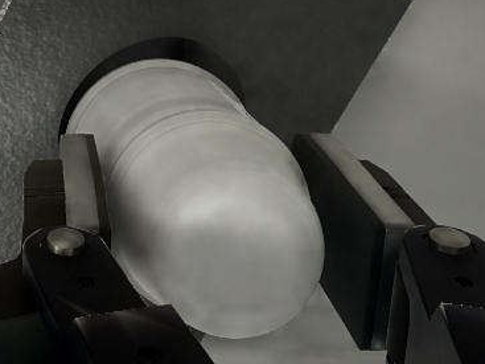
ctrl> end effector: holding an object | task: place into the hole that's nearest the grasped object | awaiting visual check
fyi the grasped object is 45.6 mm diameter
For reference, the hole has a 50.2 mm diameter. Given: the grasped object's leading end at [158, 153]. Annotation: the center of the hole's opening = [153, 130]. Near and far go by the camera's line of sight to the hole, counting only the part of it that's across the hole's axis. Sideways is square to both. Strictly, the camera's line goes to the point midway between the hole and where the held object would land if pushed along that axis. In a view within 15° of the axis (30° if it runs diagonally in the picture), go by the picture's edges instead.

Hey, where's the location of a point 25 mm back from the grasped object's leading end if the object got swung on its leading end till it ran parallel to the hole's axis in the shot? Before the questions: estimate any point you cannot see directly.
[206, 214]
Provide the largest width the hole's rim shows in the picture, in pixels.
202 px
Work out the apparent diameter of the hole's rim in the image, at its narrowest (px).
163 px
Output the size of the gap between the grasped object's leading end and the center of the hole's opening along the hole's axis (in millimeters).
9 mm
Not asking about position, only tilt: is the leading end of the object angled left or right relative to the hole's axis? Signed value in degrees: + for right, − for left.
0.0
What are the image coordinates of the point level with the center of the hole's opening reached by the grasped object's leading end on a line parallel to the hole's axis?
[143, 135]
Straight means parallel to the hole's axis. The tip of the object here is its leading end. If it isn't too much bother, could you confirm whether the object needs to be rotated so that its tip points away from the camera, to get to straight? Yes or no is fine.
No
